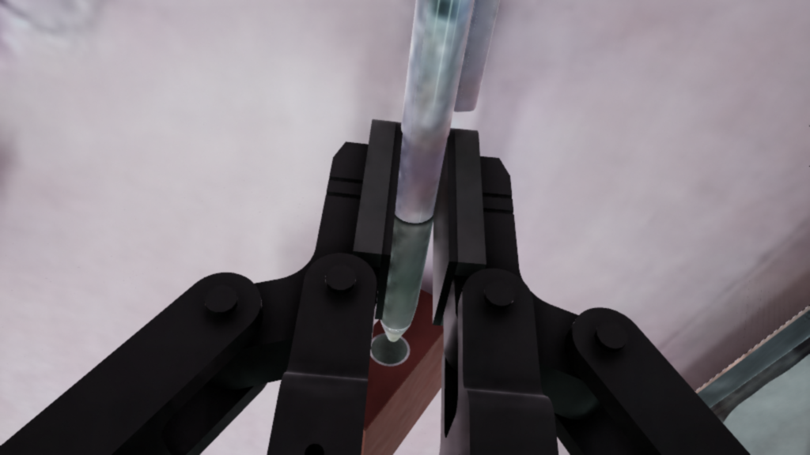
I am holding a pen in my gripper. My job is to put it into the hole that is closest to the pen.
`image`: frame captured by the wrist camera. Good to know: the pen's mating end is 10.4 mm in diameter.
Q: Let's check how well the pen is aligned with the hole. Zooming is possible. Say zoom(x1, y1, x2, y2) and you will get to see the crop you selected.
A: zoom(320, 290, 480, 450)
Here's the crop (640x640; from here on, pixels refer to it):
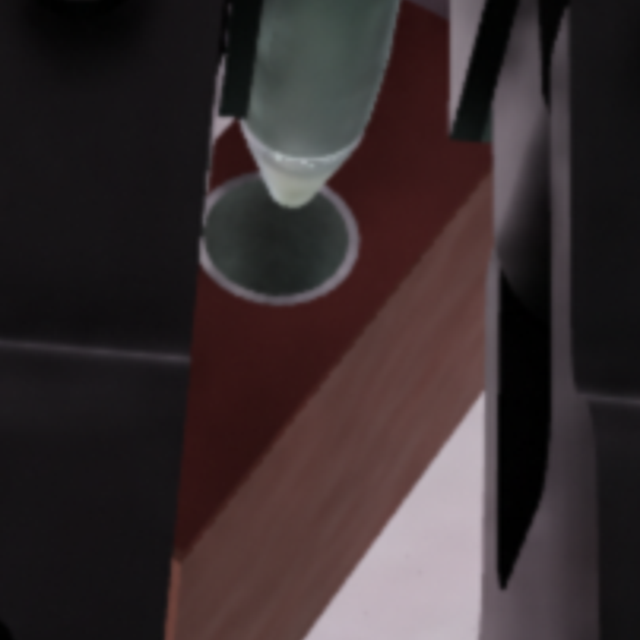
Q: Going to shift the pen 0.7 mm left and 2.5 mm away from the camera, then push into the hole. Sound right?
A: Not yet. Swing the pen's back end 4.4 deg away from the camera, pivoting on its leading end. Then make that move, and push it straight in.
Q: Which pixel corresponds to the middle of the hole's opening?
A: (276, 236)
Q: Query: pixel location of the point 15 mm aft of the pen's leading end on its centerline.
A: (309, 68)
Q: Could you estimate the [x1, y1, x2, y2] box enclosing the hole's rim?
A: [203, 178, 348, 295]
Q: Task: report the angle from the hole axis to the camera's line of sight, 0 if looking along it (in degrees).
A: 37.7 deg
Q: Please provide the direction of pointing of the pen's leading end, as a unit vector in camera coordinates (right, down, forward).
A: [-0.10, 0.69, 0.72]
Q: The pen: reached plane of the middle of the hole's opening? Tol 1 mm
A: no
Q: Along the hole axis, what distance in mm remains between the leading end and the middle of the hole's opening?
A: 8.7 mm
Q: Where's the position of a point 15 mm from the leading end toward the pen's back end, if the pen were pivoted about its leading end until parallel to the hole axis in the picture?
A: (307, 55)
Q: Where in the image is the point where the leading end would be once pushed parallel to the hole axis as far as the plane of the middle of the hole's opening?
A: (282, 263)
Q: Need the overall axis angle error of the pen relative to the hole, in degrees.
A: 4.5 deg
